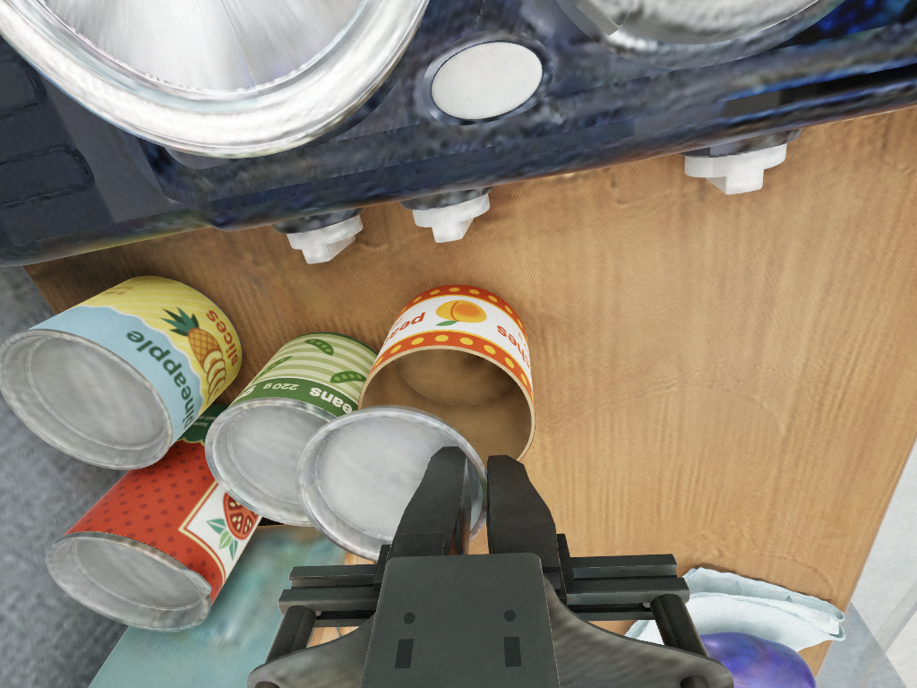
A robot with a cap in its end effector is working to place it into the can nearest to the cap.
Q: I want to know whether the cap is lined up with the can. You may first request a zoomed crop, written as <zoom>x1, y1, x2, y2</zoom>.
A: <zoom>200, 250, 620, 670</zoom>
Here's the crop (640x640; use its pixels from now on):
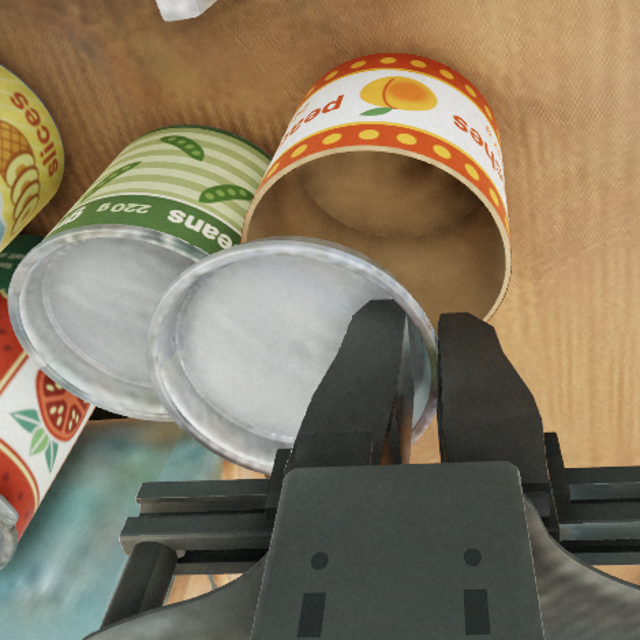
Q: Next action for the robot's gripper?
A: Tilt the cap's rear end 6° further from the camera, pivoting on its leading end. Shift the cap 13 mm to the right and 17 mm nearer to the camera. Then push it straight in.
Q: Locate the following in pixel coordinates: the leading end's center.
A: (301, 345)
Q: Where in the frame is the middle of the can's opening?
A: (374, 262)
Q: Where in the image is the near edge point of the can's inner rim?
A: (403, 153)
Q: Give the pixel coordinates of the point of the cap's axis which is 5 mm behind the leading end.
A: (296, 360)
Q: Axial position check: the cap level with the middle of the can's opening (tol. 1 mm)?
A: No
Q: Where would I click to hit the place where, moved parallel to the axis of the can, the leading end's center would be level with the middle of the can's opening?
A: (313, 301)
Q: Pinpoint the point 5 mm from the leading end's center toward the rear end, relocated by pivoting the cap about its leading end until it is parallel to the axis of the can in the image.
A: (296, 362)
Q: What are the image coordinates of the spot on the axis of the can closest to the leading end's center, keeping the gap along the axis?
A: (366, 305)
